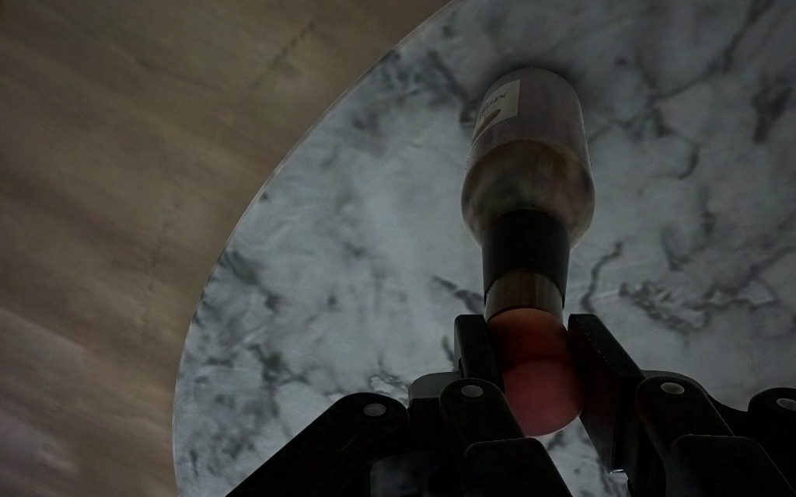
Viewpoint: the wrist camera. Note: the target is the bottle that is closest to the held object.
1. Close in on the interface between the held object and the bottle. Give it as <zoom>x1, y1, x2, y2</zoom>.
<zoom>440, 260, 590, 410</zoom>
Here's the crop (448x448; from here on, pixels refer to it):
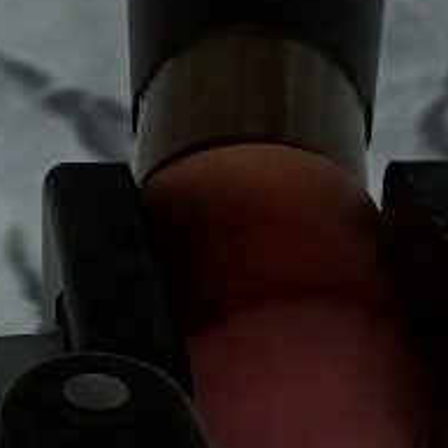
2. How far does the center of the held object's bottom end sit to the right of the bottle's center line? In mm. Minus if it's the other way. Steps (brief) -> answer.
Leading end at x=242, y=263, bottle at x=247, y=233
Gap along the axis ≈ 4.3 mm
Pushed straight on, it lands at x=243, y=232
Its miss has a component of 4.1 px left
Scale that way ≈ 11.53 px/mm
Offset = 4.1 / 11.53 = 0.4 mm
Final answer: -0.4
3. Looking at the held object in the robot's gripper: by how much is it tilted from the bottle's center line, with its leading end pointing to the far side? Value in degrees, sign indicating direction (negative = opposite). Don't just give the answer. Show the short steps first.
If it were straight, the held object would be seen about 39° from end-on
It's seen about 38° from end-on
Its rear end leans 39 - 38 = 1° to the near side, so its leading end points to the far side
Final answer: 1
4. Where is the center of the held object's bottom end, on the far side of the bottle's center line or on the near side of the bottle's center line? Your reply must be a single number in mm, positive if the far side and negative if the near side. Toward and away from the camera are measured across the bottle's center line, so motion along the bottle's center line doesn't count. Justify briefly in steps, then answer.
Leading end at x=242, y=263, bottle at x=247, y=233
Gap along the axis ≈ 4.3 mm
Pushed straight on, it lands at x=243, y=232
Its miss has a component of 1.0 px to the near side
Scale that way ≈ 8.96 px/mm
Offset = 1.0 / 8.96 = 0.1 mm
Final answer: -0.1
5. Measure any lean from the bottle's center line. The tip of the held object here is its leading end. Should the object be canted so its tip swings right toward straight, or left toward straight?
Right
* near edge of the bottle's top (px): x=250, y=134
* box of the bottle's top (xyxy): [126, 136, 369, 326]
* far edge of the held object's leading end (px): x=239, y=376
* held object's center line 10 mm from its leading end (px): x=261, y=337
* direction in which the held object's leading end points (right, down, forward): [0.01, -0.47, 0.88]
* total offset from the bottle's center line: 0.4 mm
